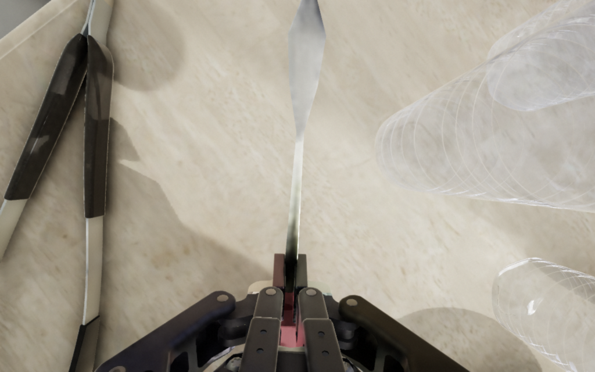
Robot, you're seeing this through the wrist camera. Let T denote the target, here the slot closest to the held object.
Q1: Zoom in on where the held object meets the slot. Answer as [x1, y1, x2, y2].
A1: [230, 230, 330, 330]
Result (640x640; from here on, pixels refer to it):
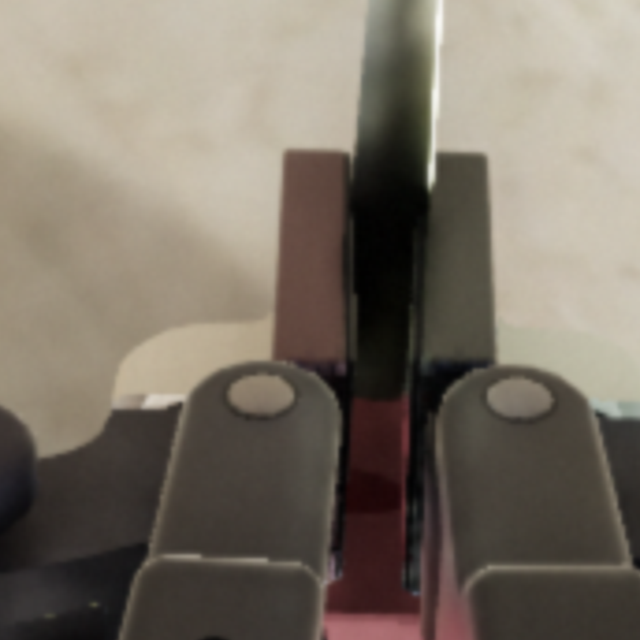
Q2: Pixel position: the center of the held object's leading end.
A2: (376, 397)
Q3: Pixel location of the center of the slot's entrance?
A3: (346, 489)
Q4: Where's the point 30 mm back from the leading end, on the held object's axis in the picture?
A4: (398, 97)
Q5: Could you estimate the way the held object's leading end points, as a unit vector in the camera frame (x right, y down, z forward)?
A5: [-0.07, 0.97, 0.23]
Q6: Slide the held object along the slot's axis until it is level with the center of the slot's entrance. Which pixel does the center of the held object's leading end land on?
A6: (370, 479)
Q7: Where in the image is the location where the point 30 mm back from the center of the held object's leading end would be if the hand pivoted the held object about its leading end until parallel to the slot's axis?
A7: (398, 115)
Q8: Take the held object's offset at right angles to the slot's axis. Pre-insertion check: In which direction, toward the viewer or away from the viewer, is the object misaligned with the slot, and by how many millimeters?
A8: Away from the viewer, 1.6 mm
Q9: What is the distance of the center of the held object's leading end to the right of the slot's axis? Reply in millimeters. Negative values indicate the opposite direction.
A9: 2.2
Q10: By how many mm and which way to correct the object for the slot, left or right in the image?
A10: 2.2 mm left
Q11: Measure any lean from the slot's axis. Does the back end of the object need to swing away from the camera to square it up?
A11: No
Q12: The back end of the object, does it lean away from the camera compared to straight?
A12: Yes
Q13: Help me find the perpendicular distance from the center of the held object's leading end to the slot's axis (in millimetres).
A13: 2.7 mm
